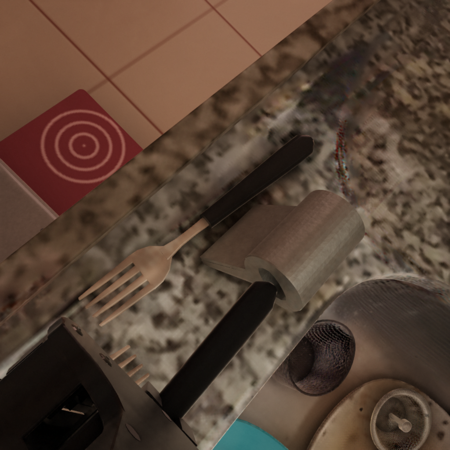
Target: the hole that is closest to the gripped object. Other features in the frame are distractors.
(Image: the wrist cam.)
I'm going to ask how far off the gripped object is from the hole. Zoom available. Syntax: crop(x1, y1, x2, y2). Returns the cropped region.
crop(180, 190, 360, 370)
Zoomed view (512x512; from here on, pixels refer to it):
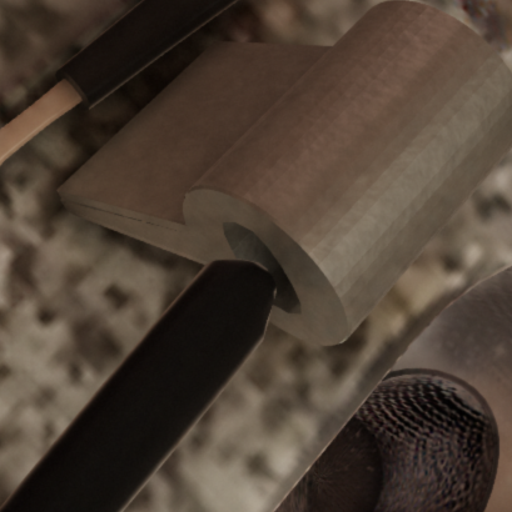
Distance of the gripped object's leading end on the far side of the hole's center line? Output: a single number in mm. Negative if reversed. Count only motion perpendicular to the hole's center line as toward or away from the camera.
-7
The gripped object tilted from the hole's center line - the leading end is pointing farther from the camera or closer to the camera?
Farther
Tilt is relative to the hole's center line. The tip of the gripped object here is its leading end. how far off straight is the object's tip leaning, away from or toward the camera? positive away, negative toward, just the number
+15°
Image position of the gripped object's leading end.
(254, 278)
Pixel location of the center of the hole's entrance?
(262, 268)
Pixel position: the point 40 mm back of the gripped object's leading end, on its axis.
(112, 449)
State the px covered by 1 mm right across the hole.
5.9
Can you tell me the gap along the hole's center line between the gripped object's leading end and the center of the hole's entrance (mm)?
5 mm
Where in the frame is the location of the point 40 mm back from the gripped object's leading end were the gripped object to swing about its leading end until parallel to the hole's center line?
(87, 458)
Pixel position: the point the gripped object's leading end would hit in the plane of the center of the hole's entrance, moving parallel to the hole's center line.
(273, 258)
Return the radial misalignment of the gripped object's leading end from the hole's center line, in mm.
7 mm
